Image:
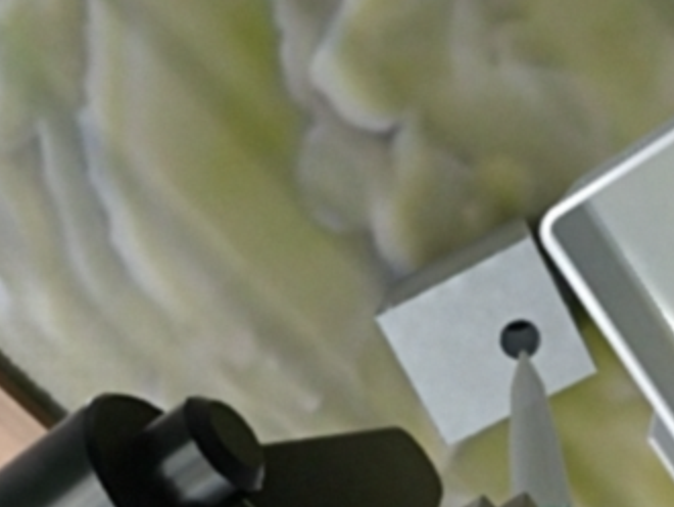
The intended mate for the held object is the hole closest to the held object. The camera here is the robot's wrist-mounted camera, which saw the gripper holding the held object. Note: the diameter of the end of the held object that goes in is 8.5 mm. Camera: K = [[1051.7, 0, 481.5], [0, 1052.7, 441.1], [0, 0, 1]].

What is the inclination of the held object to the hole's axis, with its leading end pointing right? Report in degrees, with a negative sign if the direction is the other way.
1

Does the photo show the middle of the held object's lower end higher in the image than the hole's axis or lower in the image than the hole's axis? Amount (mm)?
3 mm lower

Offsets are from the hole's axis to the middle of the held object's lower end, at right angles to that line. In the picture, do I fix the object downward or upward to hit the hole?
Fix it upward in the picture.
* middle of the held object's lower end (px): [523, 354]
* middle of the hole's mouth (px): [520, 339]
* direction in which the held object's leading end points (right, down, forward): [0.01, -0.32, 0.95]

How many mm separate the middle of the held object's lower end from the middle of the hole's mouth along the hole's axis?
Can't tell exactly from nearly end-on: about 1 to 31 mm. A look from the side would help.
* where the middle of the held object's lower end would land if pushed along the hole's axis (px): [522, 349]
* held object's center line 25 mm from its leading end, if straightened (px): [527, 376]
